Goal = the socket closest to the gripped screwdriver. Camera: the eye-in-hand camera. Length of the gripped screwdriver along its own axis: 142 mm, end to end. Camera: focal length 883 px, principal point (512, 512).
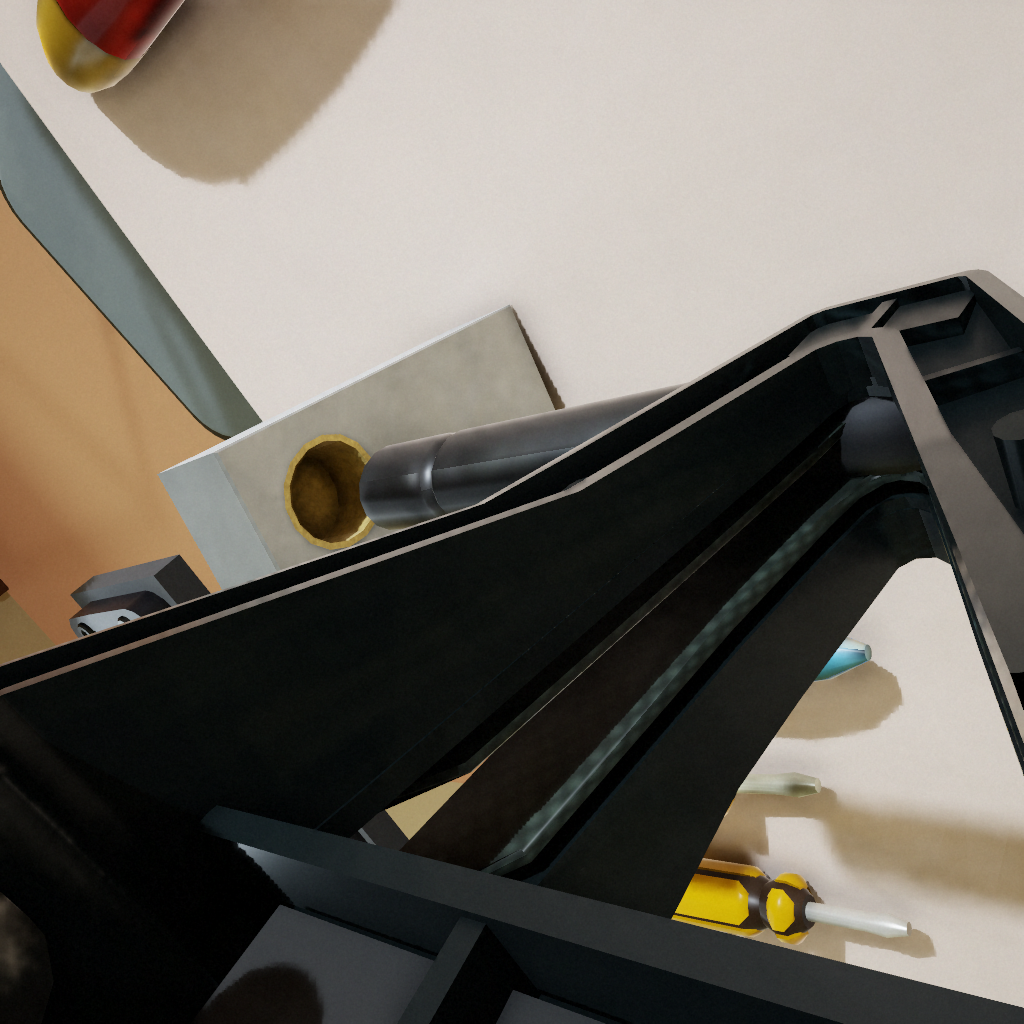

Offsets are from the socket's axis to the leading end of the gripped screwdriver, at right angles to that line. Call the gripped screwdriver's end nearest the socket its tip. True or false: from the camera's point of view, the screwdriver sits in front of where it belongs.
True
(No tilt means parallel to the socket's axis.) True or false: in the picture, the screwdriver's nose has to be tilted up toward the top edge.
False
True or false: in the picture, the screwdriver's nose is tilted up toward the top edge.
True
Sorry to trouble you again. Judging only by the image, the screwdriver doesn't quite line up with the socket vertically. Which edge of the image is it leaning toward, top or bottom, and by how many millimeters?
Bottom, 1.4 mm
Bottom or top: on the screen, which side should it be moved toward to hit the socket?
top
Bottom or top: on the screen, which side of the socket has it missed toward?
bottom
